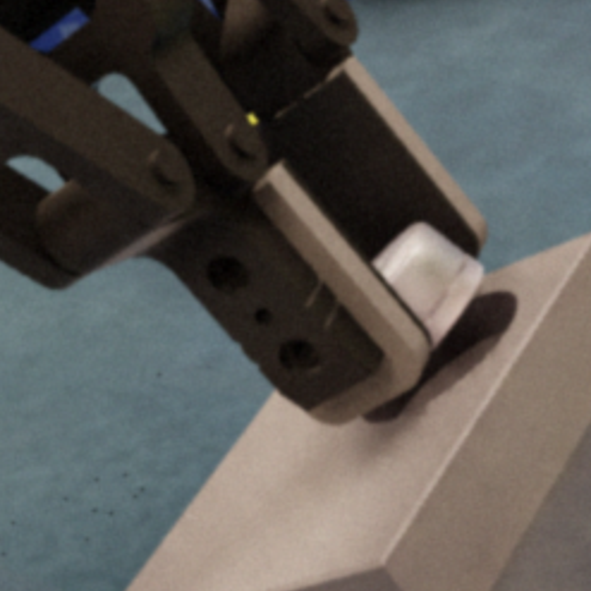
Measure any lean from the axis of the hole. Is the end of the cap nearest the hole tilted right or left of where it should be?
right

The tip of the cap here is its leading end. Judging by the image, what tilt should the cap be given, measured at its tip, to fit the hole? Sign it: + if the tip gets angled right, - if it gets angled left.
-10.8°

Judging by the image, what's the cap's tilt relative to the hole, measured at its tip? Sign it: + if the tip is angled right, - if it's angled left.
10.8°

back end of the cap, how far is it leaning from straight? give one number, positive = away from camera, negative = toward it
+8.2°
